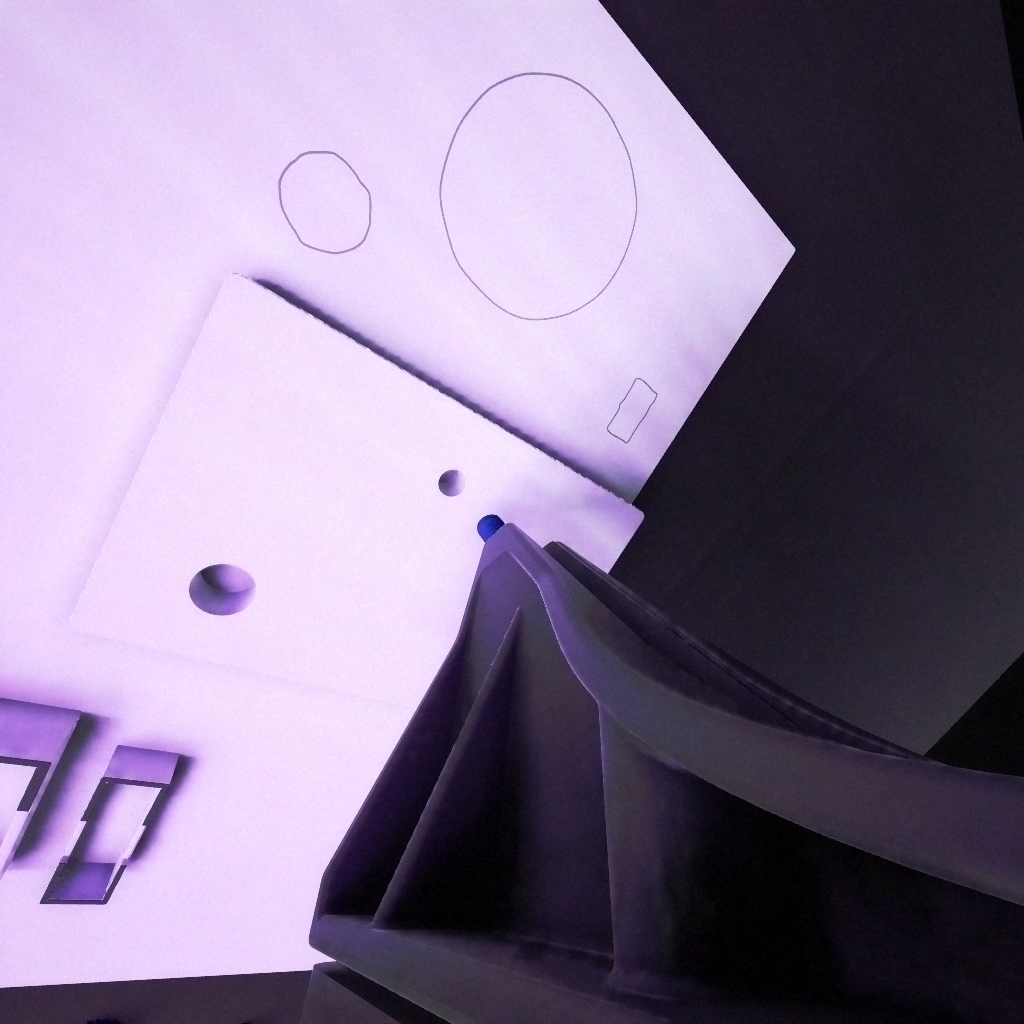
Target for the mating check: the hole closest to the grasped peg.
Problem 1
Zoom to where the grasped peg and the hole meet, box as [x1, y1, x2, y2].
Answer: [430, 440, 550, 560]
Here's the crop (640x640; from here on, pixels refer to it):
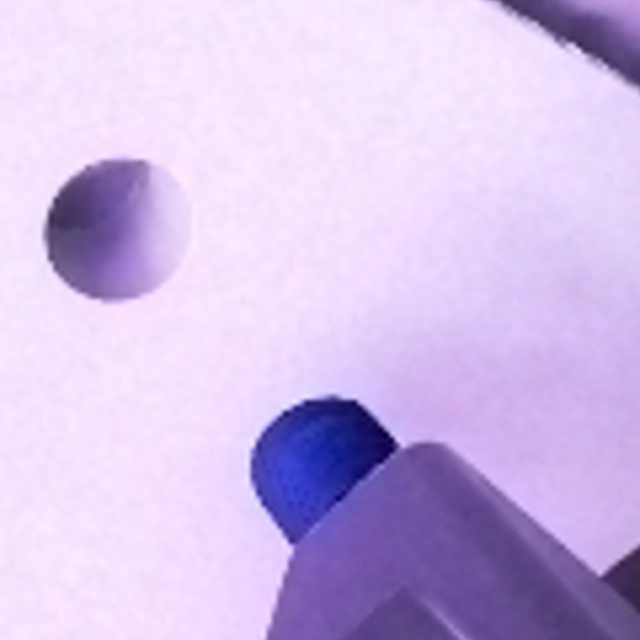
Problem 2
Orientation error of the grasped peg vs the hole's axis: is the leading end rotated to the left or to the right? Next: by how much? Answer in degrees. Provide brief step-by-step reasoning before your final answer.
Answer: Leading end at (316, 457)
10 mm back along its center line: (375, 534)
If it were straight, that would be at (373, 532)
The difference has a component of 1.7 px to the right
At about 18.46 px/mm, that's 1.7 / 18.46 = 0.1 mm
Its tail end leans asin(0.1 / 10) = 1° that way, so its leading end points to the left
So: left, 1°
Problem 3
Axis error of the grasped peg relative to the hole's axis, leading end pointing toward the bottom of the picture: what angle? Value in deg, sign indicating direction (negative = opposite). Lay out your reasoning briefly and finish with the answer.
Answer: Leading end at (316, 457)
10 mm back along its center line: (375, 534)
If it were straight, that would be at (373, 532)
The difference has a component of 1.9 px toward the bottom of the picture
At about 17.31 px/mm, that's 1.9 / 17.31 = 0.1 mm
Its tail end leans asin(0.1 / 10) = 1° that way, so its leading end points toward the top of the picture
So: -1
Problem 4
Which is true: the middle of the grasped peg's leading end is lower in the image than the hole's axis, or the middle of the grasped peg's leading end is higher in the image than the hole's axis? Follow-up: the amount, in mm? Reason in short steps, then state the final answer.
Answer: Leading end at (316, 457), hole at (120, 230)
Gap along the axis ≈ 18.2 mm
Pushed straight in, it lands at (228, 343)
Its miss has a component of 124.9 px toward the bottom of the picture
Scale that way ≈ 15.5 px/mm
Offset = 124.9 / 15.5 = 8.1 mm
So: lower, 8.1 mm
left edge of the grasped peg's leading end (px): (246, 468)
